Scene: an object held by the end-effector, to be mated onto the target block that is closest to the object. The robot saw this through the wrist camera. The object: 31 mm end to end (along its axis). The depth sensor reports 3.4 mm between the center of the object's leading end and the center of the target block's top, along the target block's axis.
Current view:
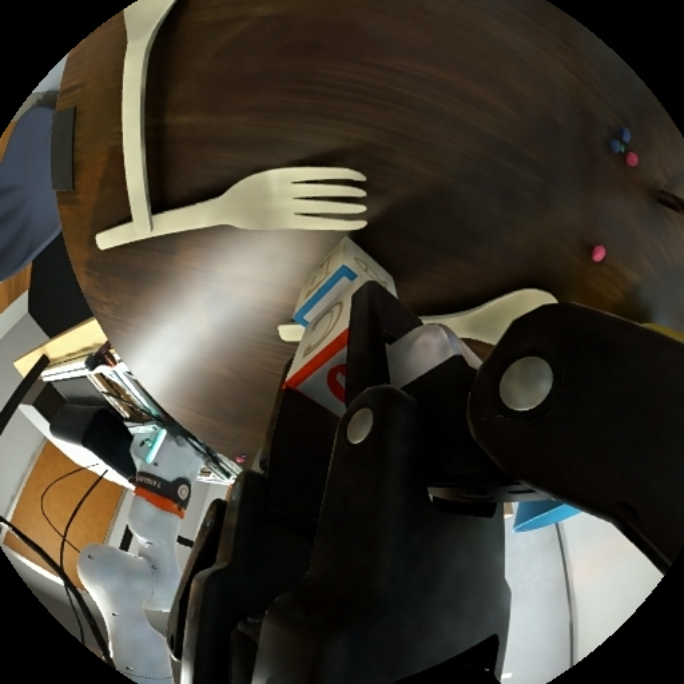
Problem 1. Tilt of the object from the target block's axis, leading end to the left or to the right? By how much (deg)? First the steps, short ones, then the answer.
Leading end at [363, 327]
10 mm back along its center line: [361, 345]
If it were straight, that would be at [363, 347]
The difference has a component of 1.8 px to the left
At about 3.17 px/mm, that's 1.8 / 3.17 = 0.6 mm
Its rear end leans asin(0.6 / 10) = 3° that way, so its leading end points to the right
=> right, 3°
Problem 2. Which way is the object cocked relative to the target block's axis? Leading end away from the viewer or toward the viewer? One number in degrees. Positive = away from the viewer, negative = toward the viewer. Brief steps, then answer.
If it were straight, the object would be seen about 37° from end-on
It's seen about 34° from end-on
Its rear end leans 37 - 34 = 3° toward the viewer, so its leading end points away from the viewer
=> 3
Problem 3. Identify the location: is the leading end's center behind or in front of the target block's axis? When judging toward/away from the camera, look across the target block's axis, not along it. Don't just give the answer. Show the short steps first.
Leading end at [363, 327], target block at [346, 317]
Gap along the axis ≈ 3.4 mm
Pushed straight on, it lands at [363, 321]
Its miss has a component of 3.1 px away from the viewer
Scale that way ≈ 2.3 px/mm
Offset = 3.1 / 2.3 = 1.3 mm
=> behind
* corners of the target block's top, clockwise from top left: [343, 264], [404, 316], [348, 359], [290, 320]
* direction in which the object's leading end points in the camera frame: [0.13, -0.59, 0.80]
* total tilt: 5°
